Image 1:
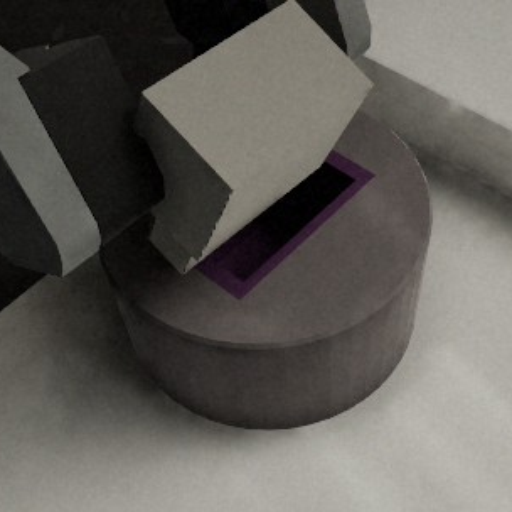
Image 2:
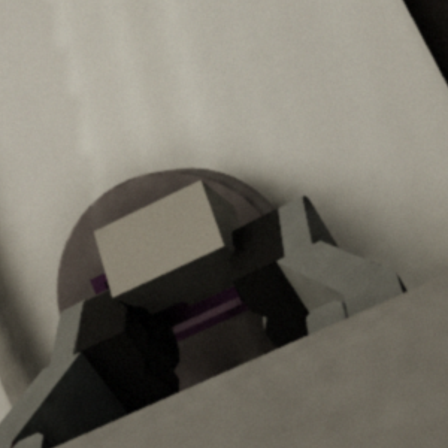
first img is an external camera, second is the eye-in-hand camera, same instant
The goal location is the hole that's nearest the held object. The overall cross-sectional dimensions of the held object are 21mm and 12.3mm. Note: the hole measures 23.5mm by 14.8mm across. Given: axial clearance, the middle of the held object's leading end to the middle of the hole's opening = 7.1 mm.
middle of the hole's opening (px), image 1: (262, 203)
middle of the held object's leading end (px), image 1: (207, 215)
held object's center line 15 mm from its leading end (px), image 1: (236, 150)
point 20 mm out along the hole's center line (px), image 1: (251, 85)
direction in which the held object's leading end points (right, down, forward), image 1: [-0.31, 0.30, 0.90]
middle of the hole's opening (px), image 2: (172, 292)
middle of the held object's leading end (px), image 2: (213, 272)
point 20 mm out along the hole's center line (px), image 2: (151, 309)
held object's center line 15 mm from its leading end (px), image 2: (182, 253)
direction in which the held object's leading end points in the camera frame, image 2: [0.41, 0.37, 0.83]
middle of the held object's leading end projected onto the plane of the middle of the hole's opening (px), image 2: (218, 267)
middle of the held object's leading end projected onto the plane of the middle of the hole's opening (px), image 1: (214, 251)
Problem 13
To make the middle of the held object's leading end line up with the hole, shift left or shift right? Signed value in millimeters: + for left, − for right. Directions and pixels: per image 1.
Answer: -7.5
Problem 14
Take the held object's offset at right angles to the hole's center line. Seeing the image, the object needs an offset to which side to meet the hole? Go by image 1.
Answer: The right
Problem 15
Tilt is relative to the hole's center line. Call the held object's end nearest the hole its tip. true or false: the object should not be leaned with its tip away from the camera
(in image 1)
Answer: true
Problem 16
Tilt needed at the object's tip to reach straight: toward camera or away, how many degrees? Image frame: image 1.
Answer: Toward, 15°
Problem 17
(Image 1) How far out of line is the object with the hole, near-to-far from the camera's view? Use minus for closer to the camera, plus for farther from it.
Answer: -7.4 mm
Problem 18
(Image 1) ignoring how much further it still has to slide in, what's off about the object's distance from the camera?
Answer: it's too close
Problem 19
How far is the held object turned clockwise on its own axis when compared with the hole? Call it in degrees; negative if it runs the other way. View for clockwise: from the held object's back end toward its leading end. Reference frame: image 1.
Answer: 1
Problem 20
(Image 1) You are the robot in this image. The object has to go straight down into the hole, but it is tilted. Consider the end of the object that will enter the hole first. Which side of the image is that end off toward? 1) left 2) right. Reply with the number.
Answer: 1
